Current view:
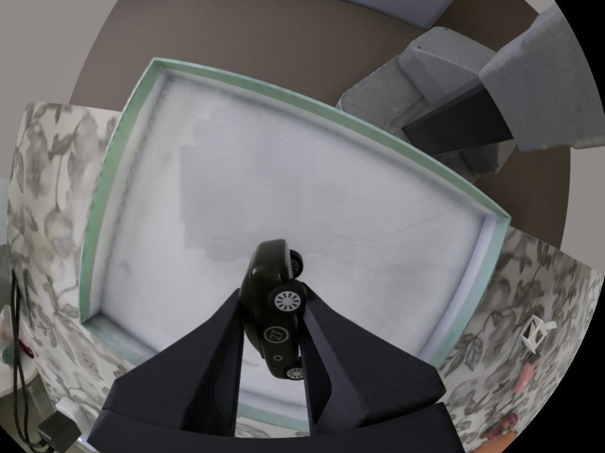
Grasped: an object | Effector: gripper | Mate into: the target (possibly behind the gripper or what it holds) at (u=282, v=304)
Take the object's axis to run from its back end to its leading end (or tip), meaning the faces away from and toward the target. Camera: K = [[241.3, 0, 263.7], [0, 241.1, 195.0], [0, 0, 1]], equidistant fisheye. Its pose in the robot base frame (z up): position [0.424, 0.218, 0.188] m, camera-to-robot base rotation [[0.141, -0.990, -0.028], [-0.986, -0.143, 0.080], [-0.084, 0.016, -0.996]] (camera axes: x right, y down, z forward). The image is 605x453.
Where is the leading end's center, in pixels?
(286, 299)
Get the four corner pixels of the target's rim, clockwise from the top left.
(149, 57), (510, 214), (373, 436), (76, 323)
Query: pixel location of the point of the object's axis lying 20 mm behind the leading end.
(286, 325)
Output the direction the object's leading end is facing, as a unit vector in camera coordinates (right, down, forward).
[0.09, -0.21, 0.97]
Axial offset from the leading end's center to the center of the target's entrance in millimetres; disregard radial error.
20.0 mm
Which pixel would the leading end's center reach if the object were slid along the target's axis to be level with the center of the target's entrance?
(286, 284)
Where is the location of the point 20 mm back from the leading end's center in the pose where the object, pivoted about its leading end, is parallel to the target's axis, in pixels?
(287, 318)
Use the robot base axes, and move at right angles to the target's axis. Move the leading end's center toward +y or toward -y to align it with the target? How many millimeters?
0.3 mm +y
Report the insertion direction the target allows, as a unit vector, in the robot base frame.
[0.00, 0.00, -1.00]
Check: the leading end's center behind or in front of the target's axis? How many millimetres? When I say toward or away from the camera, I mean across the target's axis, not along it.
13.5 mm in front
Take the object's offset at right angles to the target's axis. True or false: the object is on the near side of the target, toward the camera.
True
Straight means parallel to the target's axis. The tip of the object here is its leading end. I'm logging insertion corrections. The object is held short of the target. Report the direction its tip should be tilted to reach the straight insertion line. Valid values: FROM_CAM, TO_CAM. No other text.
FROM_CAM
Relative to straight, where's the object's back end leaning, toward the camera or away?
It's leaning away from the camera.
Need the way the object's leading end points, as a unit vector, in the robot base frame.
[0.20, 0.02, -0.98]
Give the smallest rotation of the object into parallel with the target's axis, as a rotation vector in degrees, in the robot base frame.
[-1, 11, 0]
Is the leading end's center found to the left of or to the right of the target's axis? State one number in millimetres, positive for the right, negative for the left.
2.4
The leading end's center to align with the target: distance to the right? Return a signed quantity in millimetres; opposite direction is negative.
-2.4
